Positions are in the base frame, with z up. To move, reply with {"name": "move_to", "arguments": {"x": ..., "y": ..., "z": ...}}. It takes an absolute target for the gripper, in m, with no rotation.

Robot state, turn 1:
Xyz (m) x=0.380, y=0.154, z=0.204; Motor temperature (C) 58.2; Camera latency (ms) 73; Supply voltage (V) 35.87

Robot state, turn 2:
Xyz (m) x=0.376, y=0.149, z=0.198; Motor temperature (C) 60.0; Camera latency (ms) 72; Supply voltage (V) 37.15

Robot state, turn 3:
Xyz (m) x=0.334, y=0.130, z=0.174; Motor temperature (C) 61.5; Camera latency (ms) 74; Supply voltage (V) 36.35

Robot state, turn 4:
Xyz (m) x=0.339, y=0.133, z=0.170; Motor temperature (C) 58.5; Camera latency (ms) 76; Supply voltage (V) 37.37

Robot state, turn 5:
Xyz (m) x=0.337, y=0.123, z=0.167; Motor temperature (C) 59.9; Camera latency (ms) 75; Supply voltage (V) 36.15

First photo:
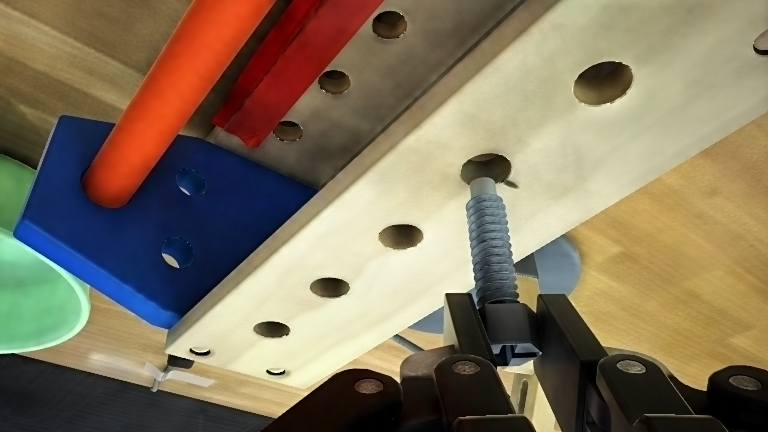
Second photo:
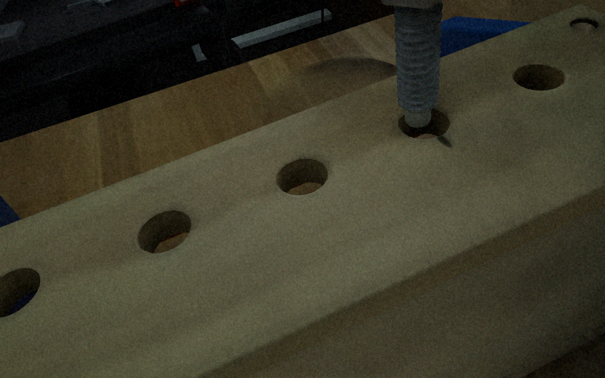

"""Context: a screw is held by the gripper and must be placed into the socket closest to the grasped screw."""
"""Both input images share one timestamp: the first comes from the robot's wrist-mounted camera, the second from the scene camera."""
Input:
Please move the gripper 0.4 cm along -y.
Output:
{"name": "move_to", "arguments": {"x": 0.337, "y": 0.119, "z": 0.167}}

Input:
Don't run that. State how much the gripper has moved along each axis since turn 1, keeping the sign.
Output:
x=-0.043, y=-0.031, z=-0.037

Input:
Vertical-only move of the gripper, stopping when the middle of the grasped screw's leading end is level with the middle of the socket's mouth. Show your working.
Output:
Now at x=0.337, y=0.123, z=0.167
Move by x=0.000, y=0.000, z=-0.003
x: 0.337 + 0.000 = 0.337
y: 0.123 + 0.000 = 0.123
z: 0.167 - 0.003 = 0.164
Final answer: {"name": "move_to", "arguments": {"x": 0.337, "y": 0.123, "z": 0.164}}
